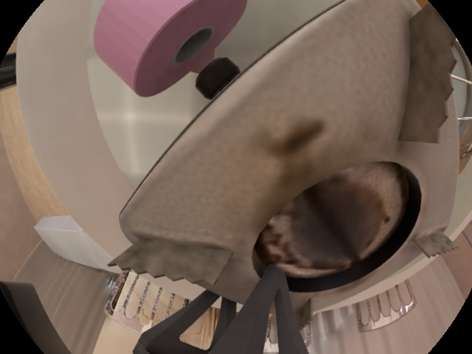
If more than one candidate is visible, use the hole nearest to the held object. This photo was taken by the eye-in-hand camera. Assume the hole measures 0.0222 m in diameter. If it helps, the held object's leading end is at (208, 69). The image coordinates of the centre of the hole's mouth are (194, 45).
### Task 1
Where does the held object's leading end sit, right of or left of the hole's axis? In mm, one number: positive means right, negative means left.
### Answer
-3.6

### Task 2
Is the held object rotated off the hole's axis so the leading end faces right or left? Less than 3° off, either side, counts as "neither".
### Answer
neither

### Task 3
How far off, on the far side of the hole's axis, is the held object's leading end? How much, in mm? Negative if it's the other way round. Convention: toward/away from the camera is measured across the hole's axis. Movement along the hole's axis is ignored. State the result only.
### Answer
-0.5
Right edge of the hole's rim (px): (211, 29)
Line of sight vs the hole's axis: 70°
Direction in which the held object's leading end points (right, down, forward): [-0.69, -0.65, -0.32]
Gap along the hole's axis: 13.5 mm
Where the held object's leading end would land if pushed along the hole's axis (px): (188, 51)
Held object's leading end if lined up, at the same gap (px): (214, 64)
